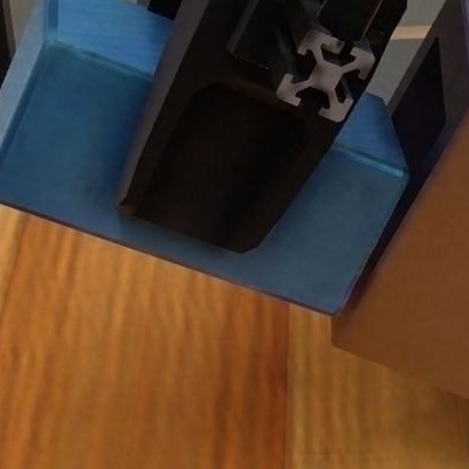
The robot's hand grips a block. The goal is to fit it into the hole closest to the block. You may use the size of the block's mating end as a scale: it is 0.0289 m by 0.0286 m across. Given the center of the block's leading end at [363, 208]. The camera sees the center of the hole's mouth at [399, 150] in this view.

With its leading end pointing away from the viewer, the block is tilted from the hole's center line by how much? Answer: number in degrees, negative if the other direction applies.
5
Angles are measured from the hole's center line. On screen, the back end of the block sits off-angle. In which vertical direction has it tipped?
Down
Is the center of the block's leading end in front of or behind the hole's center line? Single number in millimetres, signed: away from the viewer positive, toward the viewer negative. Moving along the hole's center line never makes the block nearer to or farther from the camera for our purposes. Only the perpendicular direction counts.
-3.3
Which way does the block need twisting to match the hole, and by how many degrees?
Clockwise, 7°
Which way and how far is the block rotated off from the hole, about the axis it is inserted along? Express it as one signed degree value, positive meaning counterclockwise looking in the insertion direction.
+7°
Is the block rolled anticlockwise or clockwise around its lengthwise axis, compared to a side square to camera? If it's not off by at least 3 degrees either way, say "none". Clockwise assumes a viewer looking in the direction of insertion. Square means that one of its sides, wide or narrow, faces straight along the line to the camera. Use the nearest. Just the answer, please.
clockwise
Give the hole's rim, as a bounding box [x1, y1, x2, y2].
[358, 33, 446, 271]
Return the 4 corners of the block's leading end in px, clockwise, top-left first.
[388, 98], [417, 174], [337, 322], [316, 238]
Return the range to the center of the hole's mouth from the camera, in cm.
30.4 cm
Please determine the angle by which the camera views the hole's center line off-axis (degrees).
76
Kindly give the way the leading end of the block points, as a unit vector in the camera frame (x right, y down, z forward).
[0.91, 0.32, 0.27]
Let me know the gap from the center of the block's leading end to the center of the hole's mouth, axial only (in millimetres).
2.7
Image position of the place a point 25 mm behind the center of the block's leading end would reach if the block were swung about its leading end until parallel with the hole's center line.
[225, 151]
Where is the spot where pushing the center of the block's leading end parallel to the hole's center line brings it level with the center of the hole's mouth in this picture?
[378, 213]
